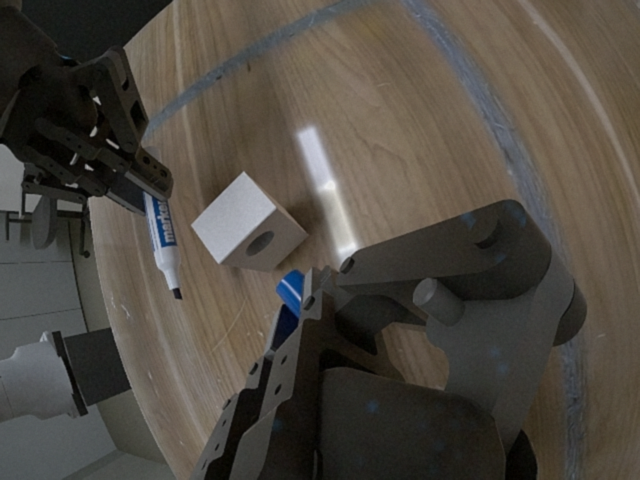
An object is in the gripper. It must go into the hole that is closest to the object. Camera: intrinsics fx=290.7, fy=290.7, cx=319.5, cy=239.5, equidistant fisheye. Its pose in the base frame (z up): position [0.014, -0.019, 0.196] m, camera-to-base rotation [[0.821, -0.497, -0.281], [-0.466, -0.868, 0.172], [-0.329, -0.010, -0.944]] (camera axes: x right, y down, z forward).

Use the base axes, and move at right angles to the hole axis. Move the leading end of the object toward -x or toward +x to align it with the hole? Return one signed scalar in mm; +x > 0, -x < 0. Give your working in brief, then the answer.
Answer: Move to the right ≈ 1.6 mm, along [0.89, 0.23, -0.40]
Move further from the camera ≈ 13.4 mm, along [-0.39, -0.10, -0.92]
x: 1.6 × 0.89 + 13.4 × -0.39 = -3.8 mm
Answer: -3.8

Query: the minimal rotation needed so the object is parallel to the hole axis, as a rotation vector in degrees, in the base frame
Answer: [4, 1, -6]

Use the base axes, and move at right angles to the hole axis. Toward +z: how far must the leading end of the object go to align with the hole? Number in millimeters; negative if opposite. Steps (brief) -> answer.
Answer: Move to the right ≈ 1.6 mm, along [0.89, 0.23, -0.40]
Move further from the camera ≈ 13.4 mm, along [-0.39, -0.10, -0.92]
z: 1.6 × -0.4 + 13.4 × -0.92 = -13.0 mm
Answer: -13.0

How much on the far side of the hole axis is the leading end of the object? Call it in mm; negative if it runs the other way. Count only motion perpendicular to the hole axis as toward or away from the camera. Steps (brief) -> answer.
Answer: Leading end at (287, 280), hole at (260, 243)
Gap along the axis ≈ 28.5 mm
Pushed straight in, it lands at (251, 238)
Its miss has a component of 9.5 px nearer to the camera
Scale that way ≈ 0.71 px/mm
Offset = 9.5 / 0.71 = 13.4 mm
Answer: -13.4

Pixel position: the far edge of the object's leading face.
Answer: (290, 284)

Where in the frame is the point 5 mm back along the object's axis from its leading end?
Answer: (294, 287)

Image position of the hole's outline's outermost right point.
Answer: (274, 232)

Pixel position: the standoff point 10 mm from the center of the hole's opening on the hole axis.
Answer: (271, 257)

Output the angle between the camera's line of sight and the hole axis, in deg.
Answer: 69

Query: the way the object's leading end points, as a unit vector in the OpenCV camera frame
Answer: [-0.71, -0.63, 0.32]

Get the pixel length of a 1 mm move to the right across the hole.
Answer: 1.8

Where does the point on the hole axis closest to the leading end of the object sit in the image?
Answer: (293, 282)
